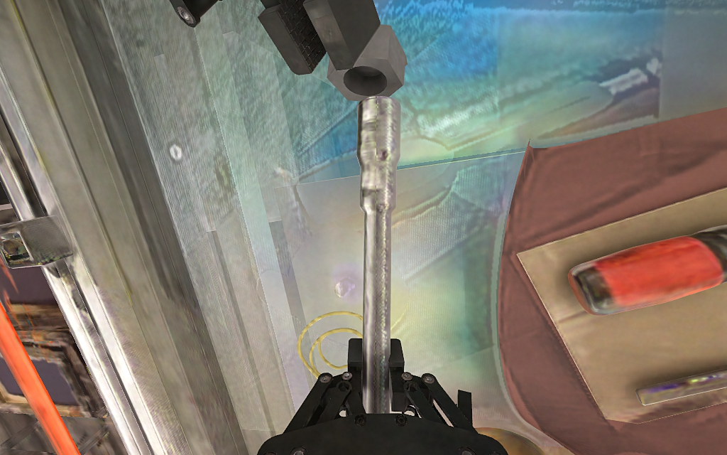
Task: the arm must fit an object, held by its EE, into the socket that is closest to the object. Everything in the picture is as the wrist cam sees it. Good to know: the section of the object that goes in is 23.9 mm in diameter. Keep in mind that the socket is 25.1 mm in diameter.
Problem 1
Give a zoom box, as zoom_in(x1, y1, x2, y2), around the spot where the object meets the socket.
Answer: zoom_in(290, 40, 520, 270)
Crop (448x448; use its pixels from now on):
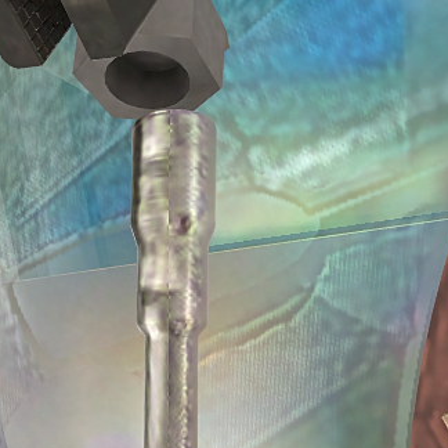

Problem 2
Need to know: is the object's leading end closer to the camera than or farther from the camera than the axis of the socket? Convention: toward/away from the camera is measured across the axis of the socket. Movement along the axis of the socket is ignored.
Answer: closer

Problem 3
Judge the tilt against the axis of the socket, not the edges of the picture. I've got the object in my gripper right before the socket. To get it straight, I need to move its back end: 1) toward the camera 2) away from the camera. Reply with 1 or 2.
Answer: 1

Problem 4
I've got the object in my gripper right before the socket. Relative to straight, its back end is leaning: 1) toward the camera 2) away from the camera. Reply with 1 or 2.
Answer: 2

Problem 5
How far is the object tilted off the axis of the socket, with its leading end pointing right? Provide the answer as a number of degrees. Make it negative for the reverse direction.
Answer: -4

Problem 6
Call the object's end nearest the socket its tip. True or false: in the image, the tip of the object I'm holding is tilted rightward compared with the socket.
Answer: False
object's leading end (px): (173, 128)
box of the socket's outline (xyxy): [104, 50, 190, 109]
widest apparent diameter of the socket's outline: 86 px
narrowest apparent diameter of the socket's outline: 57 px
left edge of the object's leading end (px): (131, 127)
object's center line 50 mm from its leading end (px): (171, 302)
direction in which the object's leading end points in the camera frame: [0.01, -1.00, 0.06]
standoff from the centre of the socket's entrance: 1.56 cm
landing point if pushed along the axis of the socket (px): (178, 79)
